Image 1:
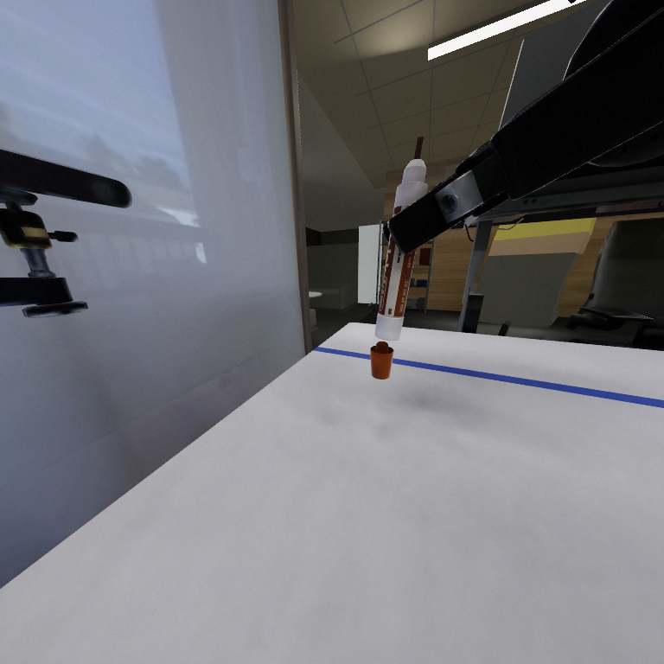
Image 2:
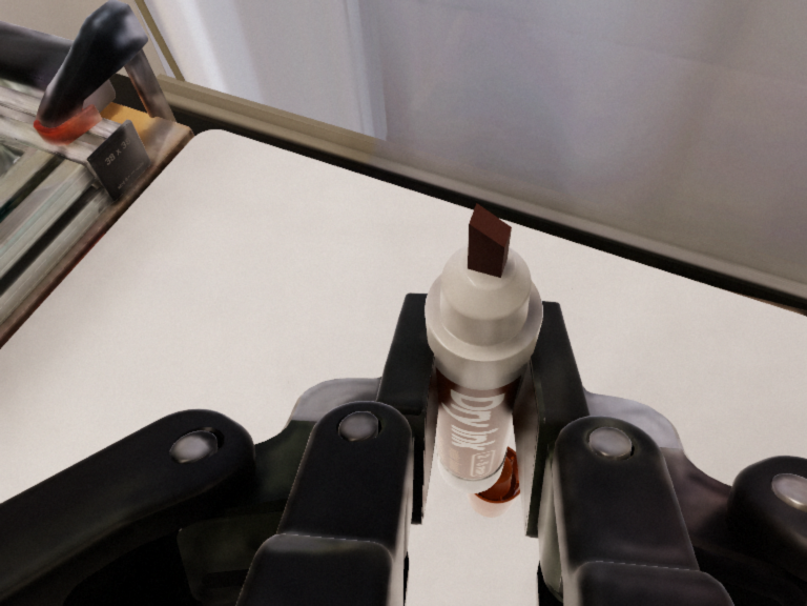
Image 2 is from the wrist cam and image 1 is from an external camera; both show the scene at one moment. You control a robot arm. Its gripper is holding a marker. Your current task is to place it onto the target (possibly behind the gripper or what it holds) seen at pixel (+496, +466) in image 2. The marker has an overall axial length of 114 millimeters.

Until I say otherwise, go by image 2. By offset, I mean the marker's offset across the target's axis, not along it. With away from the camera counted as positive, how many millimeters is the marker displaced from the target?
-3 mm

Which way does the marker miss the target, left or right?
left

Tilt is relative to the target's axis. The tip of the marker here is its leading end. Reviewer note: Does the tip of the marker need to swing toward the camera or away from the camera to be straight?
The tip needs to swing 5° toward the camera.

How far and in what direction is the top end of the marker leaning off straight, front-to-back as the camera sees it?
5° toward the camera
